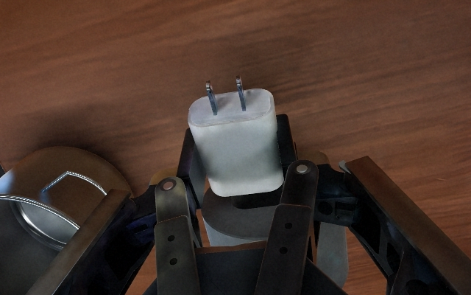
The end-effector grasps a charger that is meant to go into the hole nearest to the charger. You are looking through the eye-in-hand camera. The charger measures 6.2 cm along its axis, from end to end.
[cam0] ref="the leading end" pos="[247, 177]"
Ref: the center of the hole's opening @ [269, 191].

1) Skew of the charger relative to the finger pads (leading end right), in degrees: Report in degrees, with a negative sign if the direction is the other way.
0

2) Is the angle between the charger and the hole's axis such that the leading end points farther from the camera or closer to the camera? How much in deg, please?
17° farther
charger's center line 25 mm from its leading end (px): [238, 143]
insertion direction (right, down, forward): [0.19, 0.89, 0.42]
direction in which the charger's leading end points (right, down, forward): [0.18, 0.72, 0.67]
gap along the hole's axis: 11.6 mm
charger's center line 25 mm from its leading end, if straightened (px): [238, 134]
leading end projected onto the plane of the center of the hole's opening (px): [251, 195]
